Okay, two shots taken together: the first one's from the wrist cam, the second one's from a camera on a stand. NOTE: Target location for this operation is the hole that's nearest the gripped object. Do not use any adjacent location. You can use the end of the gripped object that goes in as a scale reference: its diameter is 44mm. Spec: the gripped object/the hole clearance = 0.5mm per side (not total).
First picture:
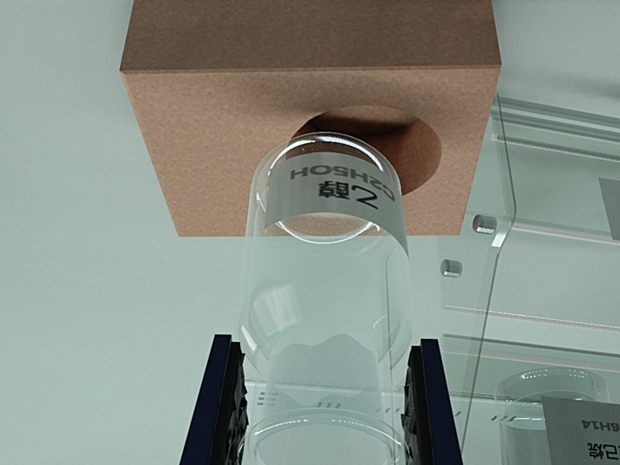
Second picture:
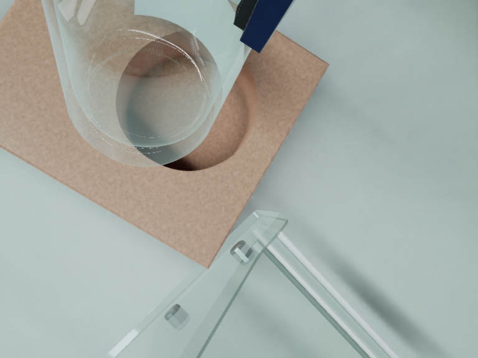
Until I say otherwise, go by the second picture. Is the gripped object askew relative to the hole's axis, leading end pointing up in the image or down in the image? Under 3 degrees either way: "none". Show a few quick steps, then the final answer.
Leading end at (143, 100)
30 mm back along its center line: (149, 47)
If it were straight, that would be at (132, 72)
The difference has a component of 26.4 px up in the image
At about 4.08 px/mm, that's 26.4 / 4.08 = 6.5 mm
Its back end leans asin(6.5 / 30) = 13° that way, so its leading end points down in the image
So: Down
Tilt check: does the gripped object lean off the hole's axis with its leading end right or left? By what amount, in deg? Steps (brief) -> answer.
Leading end at (143, 100)
30 mm back along its center line: (149, 47)
If it were straight, that would be at (132, 72)
The difference has a component of 17.1 px right
At about 4.23 px/mm, that's 17.1 / 4.23 = 4.0 mm
Its back end leans asin(4.0 / 30) = 8° that way, so its leading end points left
So: Left, 8 degrees
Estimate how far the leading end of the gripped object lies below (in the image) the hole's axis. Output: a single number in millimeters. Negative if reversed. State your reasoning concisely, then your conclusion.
Leading end at (143, 100), hole at (188, 101)
Gap along the axis ≈ 5.3 mm
Pushed straight in, it lands at (145, 104)
Its miss has a component of 4.0 px down in the image
Scale that way ≈ 3.1 px/mm
Offset = 4.0 / 3.1 = 1.3 mm
So: 1.3
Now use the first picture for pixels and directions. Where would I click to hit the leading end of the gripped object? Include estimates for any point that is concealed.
(325, 190)
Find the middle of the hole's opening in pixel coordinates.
(362, 159)
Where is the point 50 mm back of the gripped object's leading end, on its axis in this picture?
(323, 321)
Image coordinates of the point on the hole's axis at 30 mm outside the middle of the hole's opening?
(364, 248)
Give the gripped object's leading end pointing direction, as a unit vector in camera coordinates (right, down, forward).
[0.02, -0.68, 0.73]
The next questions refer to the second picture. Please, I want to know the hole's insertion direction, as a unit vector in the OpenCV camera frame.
[-0.12, 0.05, 0.99]
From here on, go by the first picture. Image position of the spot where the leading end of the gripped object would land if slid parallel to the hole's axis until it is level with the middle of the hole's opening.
(325, 176)
